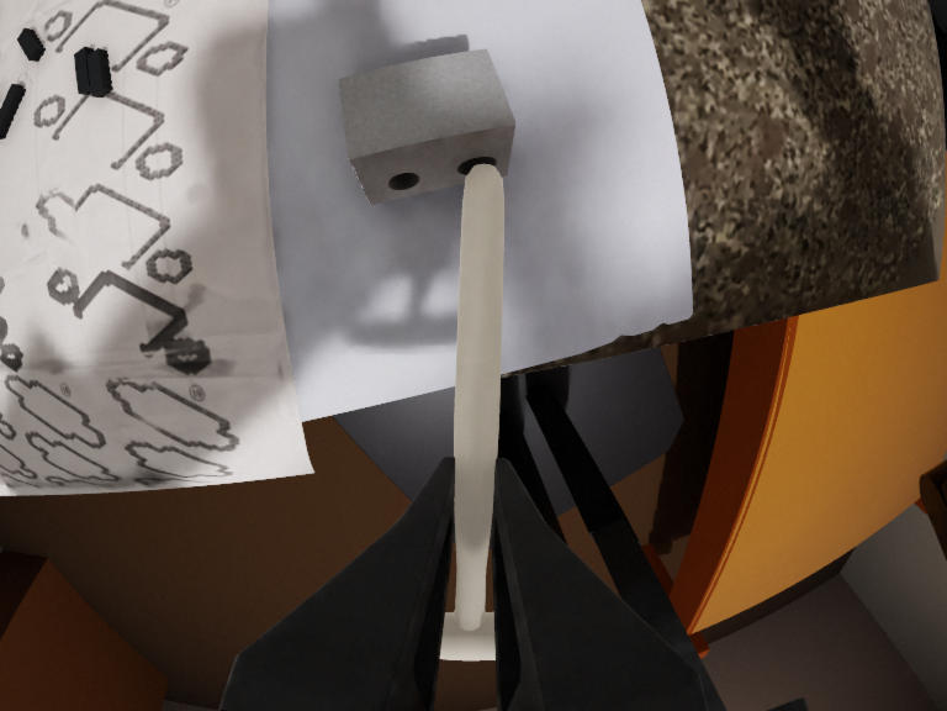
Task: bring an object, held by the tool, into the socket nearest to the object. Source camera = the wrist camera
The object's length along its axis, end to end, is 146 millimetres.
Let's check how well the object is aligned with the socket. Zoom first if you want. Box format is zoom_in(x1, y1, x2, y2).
zoom_in(380, 120, 580, 320)
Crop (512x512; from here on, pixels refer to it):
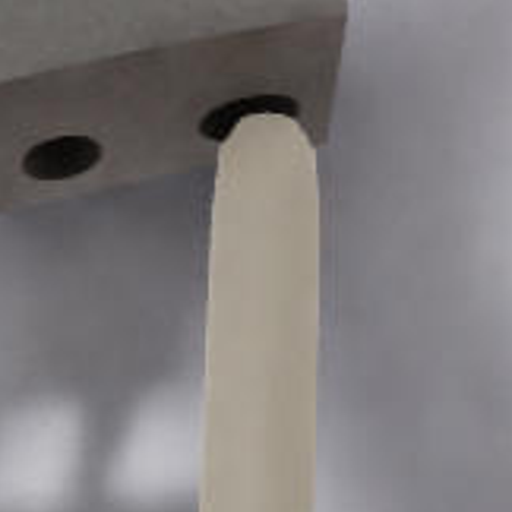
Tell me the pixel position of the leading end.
[268, 124]
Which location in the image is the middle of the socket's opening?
[249, 118]
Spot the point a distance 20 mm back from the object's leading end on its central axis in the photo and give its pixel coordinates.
[264, 272]
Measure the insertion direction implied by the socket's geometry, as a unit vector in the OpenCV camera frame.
[-0.23, -0.97, 0.12]
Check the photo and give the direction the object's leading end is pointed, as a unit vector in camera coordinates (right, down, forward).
[0.03, -0.99, 0.13]
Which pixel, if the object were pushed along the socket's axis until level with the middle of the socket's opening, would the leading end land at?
[261, 100]
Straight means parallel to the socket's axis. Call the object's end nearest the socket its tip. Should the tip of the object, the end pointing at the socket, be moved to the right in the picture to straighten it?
No
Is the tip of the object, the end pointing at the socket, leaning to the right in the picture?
Yes
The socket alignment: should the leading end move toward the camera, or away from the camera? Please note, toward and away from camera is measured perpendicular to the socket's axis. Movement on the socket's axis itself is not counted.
away
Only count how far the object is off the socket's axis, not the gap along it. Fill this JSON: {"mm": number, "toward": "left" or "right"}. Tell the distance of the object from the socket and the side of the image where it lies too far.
{"mm": 2, "toward": "right"}
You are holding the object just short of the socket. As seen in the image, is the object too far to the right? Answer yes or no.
Yes
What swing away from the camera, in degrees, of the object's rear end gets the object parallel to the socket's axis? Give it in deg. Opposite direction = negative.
3
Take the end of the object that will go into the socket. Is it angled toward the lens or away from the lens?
Away from the lens
